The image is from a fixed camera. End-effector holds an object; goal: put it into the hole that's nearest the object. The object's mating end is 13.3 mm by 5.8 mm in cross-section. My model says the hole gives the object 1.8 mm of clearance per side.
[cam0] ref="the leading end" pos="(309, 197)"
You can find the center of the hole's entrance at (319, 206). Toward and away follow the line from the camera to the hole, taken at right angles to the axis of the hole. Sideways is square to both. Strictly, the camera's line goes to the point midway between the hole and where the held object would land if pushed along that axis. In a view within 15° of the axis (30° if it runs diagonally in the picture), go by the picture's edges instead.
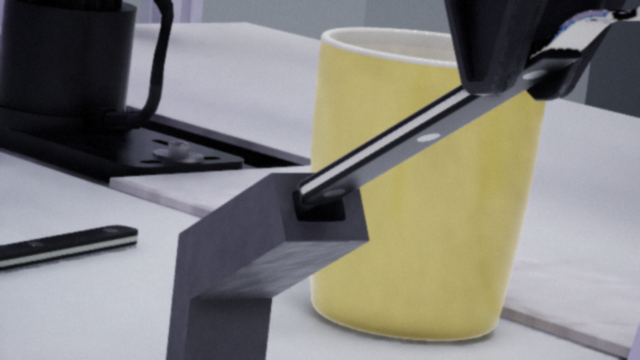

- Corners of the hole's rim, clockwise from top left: (291, 190), (340, 190), (346, 221), (296, 221)
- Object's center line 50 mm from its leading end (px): (408, 138)
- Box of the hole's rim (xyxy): [291, 190, 346, 221]
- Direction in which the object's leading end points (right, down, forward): [-0.53, 0.32, 0.79]
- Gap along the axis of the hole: 0 mm
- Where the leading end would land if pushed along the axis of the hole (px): (308, 197)
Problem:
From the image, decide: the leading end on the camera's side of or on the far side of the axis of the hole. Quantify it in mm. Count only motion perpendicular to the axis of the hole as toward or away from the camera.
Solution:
Camera's side, 2 mm
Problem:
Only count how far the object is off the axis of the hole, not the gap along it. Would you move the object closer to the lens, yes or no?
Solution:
No
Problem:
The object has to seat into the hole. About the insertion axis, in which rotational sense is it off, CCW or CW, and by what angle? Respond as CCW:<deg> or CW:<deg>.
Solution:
CCW:2
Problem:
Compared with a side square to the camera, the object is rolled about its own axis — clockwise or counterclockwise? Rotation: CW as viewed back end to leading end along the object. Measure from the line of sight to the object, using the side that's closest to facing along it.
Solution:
Clockwise
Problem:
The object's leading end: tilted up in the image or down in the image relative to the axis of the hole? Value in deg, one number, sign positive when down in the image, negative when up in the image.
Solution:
-1
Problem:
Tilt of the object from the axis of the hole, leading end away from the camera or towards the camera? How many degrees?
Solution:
0°
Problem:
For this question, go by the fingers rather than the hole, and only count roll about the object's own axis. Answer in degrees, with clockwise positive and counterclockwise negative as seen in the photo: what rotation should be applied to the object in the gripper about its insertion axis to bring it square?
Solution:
+3°
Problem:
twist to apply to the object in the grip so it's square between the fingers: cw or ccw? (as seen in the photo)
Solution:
cw
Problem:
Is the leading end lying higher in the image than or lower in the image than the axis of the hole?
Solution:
Higher
